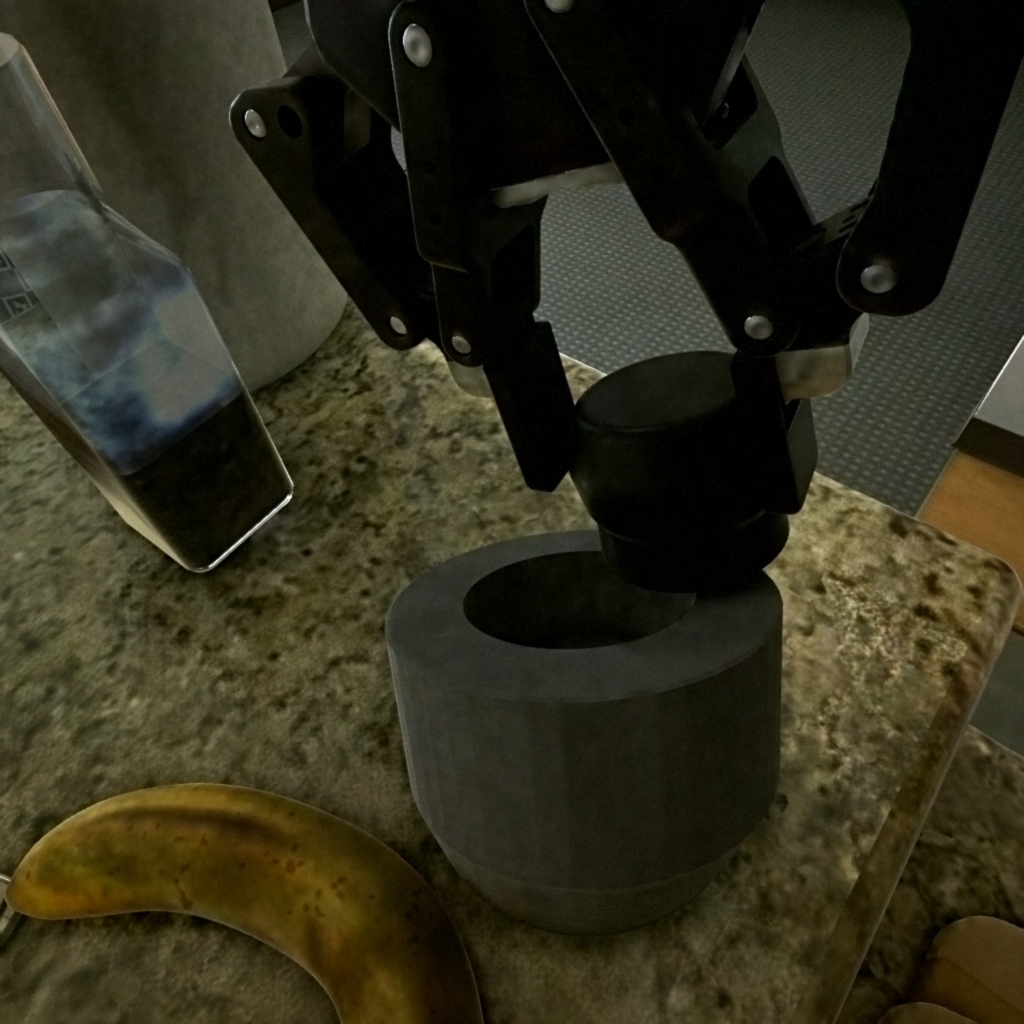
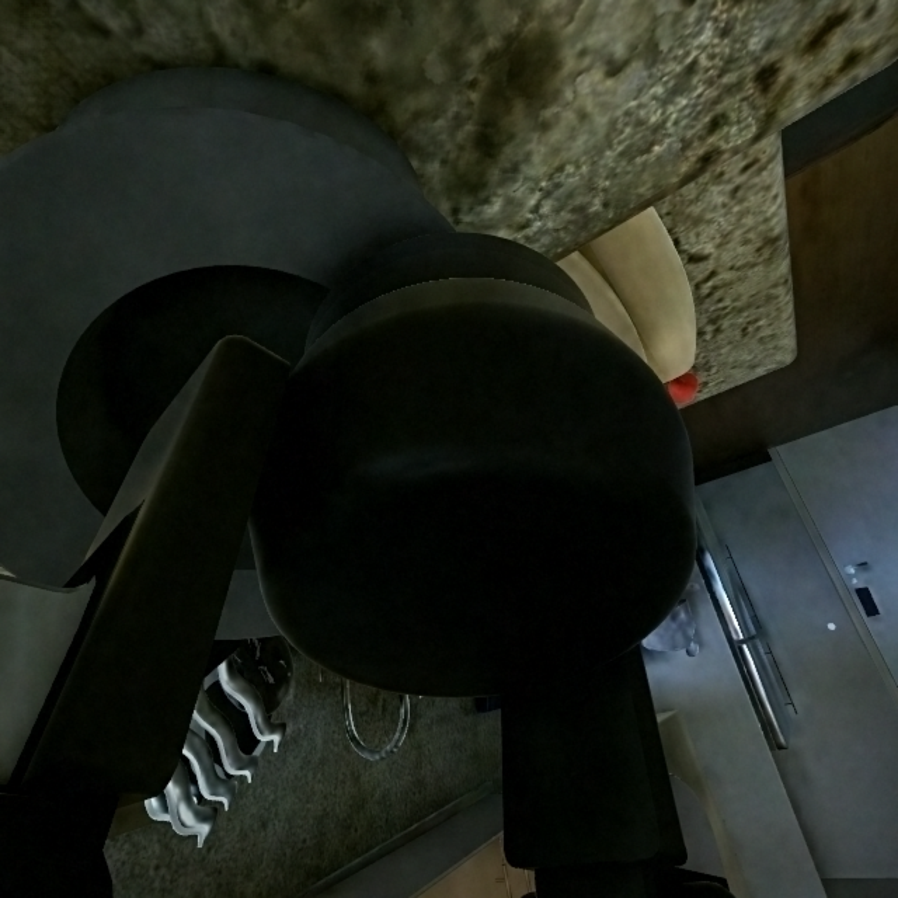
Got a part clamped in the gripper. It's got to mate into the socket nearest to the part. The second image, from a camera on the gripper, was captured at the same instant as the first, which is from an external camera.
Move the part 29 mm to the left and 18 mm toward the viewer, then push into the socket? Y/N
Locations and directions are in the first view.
No. Swing the part's back end 8.8° to the right and 14.6° away from the viewer, pivoting on its leading end. Then make that move, and slide it straight in.
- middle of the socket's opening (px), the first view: (577, 592)
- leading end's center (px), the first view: (692, 534)
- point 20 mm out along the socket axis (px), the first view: (571, 516)
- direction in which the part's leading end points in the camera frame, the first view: [0.28, 0.82, 0.49]
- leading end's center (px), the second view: (454, 380)
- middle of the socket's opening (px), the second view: (256, 439)
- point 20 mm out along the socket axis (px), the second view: (251, 506)
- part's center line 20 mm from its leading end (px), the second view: (464, 464)
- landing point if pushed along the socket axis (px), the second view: (441, 364)
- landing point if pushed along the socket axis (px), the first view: (692, 561)

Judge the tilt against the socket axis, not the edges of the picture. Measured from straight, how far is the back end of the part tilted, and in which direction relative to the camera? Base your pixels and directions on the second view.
10.0°, away from the camera

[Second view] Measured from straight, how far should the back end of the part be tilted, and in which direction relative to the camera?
10.0°, toward the camera
